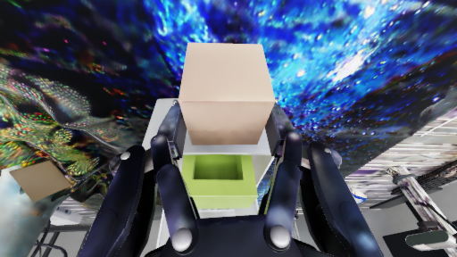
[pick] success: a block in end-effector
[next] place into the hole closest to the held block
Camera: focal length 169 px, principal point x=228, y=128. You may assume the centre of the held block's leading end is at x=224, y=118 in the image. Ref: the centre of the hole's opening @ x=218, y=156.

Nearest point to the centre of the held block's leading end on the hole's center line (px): x=224, y=118
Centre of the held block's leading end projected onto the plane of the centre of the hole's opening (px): x=217, y=156
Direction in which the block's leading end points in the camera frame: [-0.05, 0.53, 0.84]

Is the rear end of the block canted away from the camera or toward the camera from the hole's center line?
Toward

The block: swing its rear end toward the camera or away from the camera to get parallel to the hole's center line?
Away
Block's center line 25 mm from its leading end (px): x=225, y=100
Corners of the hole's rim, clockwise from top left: x=196, y=137, x=238, y=138, x=243, y=180, x=192, y=179

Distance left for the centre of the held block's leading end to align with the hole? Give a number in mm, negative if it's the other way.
-0.3
